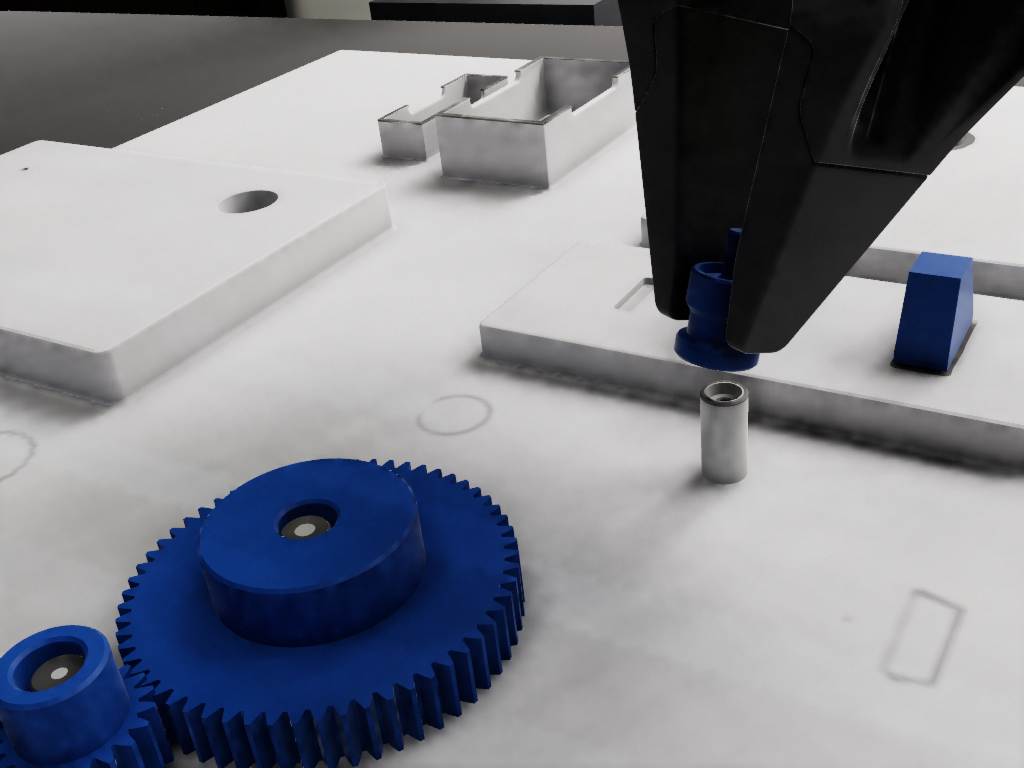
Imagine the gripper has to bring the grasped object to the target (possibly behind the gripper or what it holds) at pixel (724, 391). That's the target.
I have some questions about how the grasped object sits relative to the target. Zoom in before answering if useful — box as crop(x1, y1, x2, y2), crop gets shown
crop(540, 180, 840, 480)
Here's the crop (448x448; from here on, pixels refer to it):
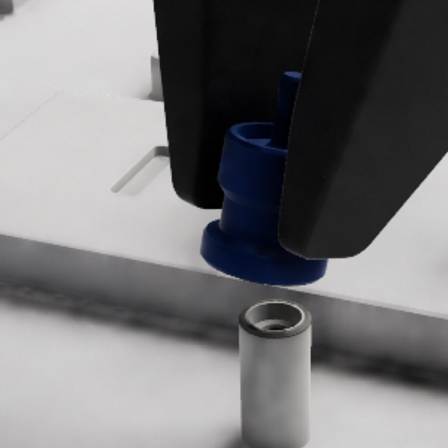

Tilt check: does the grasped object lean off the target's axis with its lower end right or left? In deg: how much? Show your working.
Lower end at (261, 264)
20 mm back along its center line: (294, 95)
If it were straight, that would be at (259, 104)
The difference has a component of 34.6 px right
At about 9.27 px/mm, that's 34.6 / 9.27 = 3.7 mm
Its rear end leans asin(3.7 / 20) = 11° that way, so its lower end points left
Answer: left, 11°

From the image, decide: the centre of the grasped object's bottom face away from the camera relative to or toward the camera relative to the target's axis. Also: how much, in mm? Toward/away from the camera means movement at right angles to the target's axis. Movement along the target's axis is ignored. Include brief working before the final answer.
Lower end at (261, 264), target at (274, 315)
Gap along the axis ≈ 7.4 mm
Pushed straight on, it lands at (262, 319)
Its miss has a component of 3.6 px toward the camera
Scale that way ≈ 4.41 px/mm
Offset = 3.6 / 4.41 = 0.8 mm
Answer: toward, 0.8 mm

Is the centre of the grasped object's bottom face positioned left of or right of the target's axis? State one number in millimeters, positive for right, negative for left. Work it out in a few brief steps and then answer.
Lower end at (261, 264), target at (274, 315)
Gap along the axis ≈ 7.4 mm
Pushed straight on, it lands at (262, 319)
Its miss has a component of 12.5 px left
Scale that way ≈ 8.68 px/mm
Offset = 12.5 / 8.68 = 1.4 mm
Answer: -1.4

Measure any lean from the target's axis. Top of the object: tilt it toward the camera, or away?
Toward

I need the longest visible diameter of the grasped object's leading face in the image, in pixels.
128 px

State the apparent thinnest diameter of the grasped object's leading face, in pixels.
39 px

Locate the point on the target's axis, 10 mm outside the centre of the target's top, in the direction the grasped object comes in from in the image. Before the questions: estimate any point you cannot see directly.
(274, 240)

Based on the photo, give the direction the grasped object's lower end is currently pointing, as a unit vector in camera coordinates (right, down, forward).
[-0.12, 0.93, 0.36]

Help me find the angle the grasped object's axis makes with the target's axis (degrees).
15°
